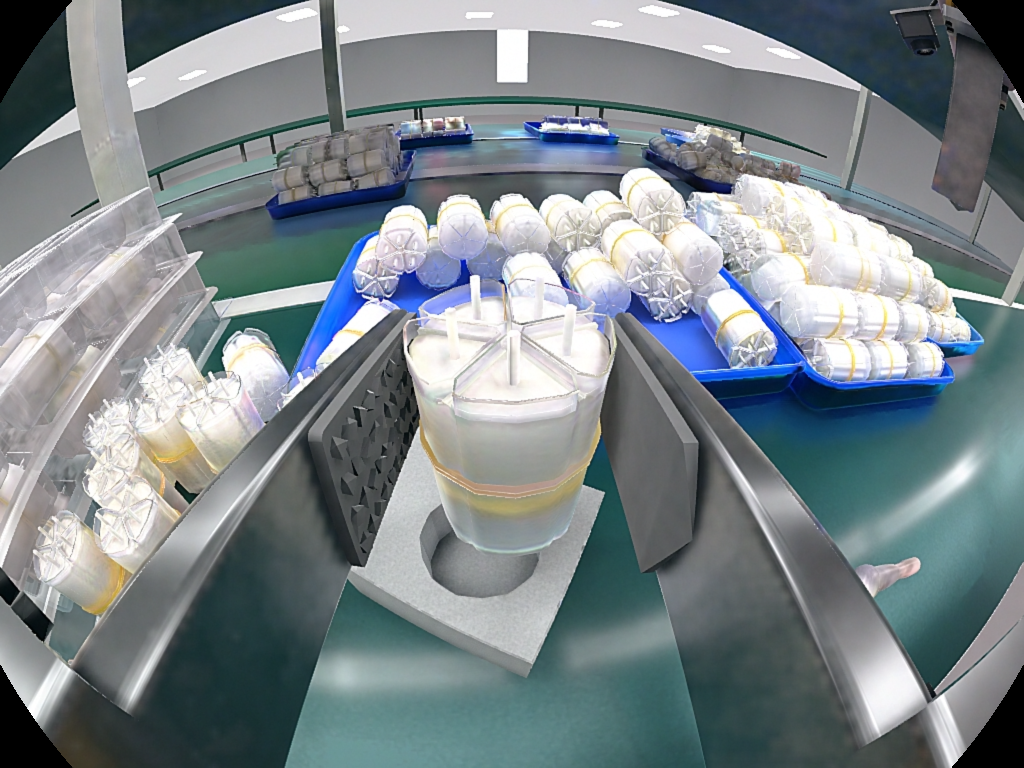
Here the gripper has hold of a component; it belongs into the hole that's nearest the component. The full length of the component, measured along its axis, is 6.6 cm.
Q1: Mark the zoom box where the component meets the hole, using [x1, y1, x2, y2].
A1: [290, 230, 780, 720]
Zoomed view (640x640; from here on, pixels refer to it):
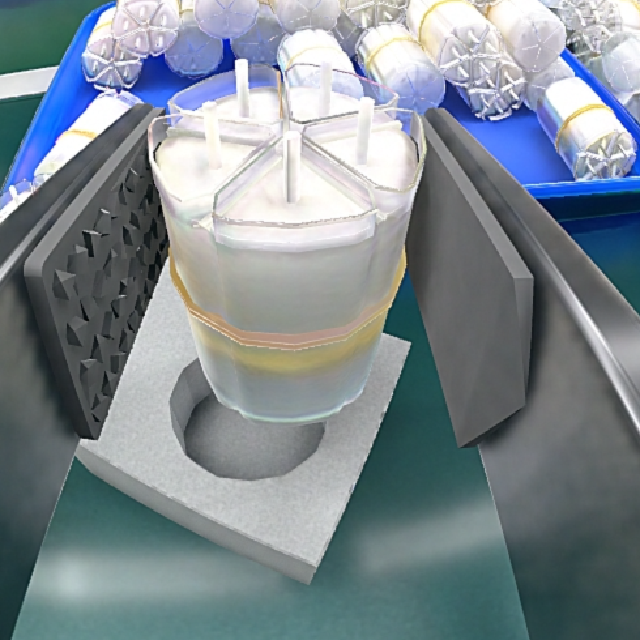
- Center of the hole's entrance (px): x=249, y=405
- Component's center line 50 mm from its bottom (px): x=287, y=176
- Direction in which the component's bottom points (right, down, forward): [0.00, 0.74, 0.67]
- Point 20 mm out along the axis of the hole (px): x=244, y=368
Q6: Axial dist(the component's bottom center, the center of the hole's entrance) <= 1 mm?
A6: No
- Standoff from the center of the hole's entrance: 23.4 mm
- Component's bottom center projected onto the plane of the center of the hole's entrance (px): x=286, y=398
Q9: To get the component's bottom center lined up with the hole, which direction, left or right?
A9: Left
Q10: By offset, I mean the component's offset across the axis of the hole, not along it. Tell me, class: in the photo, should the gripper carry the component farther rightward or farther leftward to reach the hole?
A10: It should carry it farther leftward.
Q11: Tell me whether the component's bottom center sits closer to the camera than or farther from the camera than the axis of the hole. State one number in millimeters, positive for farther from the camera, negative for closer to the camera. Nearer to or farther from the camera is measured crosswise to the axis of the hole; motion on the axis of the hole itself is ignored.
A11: 1.5
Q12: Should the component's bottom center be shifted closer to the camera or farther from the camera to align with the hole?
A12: Closer
